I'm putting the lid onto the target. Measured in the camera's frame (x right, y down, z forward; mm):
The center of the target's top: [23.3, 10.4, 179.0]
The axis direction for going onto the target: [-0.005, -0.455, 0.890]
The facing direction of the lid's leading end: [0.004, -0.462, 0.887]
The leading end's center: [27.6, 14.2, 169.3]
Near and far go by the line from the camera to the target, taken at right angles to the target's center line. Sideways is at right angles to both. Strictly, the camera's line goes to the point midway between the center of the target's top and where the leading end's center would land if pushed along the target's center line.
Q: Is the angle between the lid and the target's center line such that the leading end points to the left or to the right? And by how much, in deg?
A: 0.6° right
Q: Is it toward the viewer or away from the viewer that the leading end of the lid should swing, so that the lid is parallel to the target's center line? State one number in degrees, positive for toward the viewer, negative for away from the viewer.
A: -0.2
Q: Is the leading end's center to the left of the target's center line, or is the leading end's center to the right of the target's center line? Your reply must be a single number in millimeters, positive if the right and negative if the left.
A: 4.3
